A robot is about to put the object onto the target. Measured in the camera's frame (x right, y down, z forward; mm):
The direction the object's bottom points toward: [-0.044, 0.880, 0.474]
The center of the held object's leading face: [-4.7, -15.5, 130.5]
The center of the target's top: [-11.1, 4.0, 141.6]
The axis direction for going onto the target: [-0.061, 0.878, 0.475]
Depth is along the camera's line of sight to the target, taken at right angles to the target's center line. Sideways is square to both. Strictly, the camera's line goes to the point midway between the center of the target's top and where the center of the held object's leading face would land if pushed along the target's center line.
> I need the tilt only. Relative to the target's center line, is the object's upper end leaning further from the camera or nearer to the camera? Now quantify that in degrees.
0°
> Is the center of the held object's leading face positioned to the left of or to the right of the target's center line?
Right
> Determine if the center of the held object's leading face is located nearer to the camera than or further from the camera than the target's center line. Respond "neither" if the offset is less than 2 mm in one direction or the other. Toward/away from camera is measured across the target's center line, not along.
neither
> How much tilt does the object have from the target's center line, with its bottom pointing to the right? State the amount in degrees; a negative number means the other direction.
1
